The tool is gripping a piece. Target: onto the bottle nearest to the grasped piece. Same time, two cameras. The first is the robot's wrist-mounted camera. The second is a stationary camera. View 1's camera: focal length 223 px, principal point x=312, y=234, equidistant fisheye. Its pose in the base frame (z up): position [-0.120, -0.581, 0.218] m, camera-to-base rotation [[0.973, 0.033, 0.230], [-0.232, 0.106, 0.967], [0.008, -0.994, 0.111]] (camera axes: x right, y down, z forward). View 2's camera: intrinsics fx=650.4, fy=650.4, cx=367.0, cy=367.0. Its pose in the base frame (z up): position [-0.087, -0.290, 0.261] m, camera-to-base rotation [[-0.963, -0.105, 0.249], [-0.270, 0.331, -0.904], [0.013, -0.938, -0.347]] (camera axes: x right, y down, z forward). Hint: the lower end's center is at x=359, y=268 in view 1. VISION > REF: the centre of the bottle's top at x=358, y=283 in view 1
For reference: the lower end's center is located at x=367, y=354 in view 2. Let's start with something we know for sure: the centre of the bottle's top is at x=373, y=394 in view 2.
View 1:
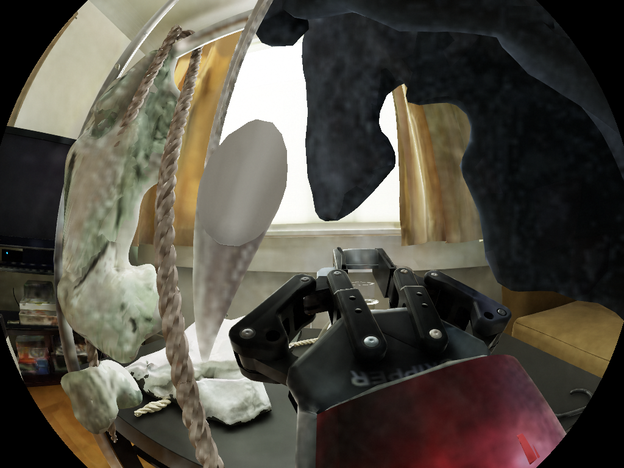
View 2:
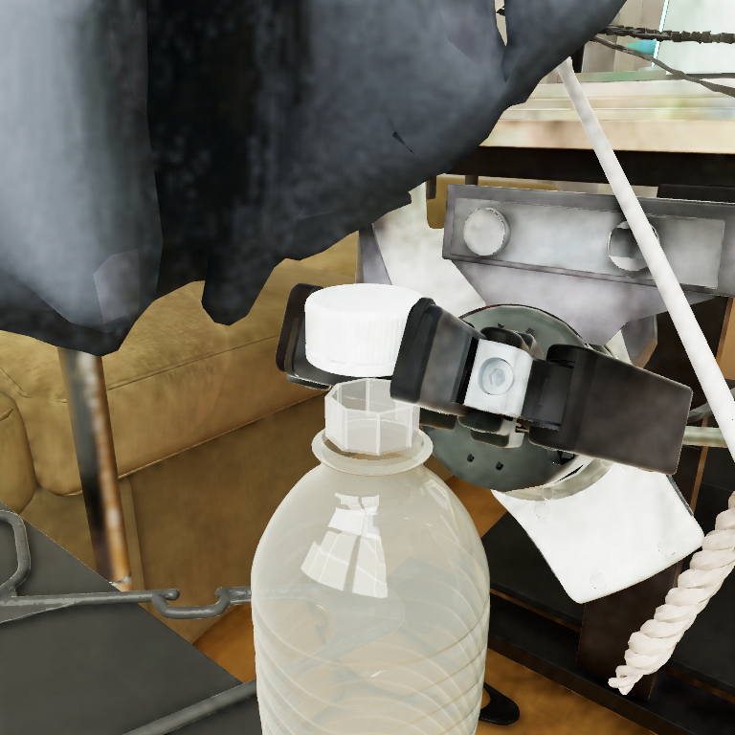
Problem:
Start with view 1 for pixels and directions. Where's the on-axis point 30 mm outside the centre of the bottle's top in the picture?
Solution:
x=358, y=242

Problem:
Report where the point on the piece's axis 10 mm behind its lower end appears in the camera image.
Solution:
x=359, y=255

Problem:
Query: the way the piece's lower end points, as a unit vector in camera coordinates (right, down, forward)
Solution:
[0.00, 0.99, -0.13]

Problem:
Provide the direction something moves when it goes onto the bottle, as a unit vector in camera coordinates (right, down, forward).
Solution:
[-0.01, 0.99, -0.11]

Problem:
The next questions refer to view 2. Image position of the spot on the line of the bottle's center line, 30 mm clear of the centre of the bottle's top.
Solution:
x=375, y=273

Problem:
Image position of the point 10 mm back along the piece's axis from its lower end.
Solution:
x=367, y=314

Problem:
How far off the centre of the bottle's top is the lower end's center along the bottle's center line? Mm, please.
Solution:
10.8 mm

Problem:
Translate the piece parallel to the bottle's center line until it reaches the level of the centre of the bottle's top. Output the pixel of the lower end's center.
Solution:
x=366, y=396

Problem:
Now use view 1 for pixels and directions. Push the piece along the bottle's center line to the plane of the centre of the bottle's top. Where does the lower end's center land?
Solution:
x=359, y=283

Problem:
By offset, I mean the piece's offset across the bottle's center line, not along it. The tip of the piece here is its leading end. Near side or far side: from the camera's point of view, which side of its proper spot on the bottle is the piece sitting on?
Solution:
Far side

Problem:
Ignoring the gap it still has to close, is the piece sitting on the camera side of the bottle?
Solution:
No

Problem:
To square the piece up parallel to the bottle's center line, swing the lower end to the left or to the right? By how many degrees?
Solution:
0°

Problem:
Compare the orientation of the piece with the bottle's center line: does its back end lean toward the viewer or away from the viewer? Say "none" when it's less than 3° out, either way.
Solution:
none

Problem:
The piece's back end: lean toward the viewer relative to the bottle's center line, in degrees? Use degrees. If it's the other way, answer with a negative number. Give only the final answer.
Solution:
-1

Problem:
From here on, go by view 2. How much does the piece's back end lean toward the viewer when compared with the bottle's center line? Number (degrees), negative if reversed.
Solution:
+1
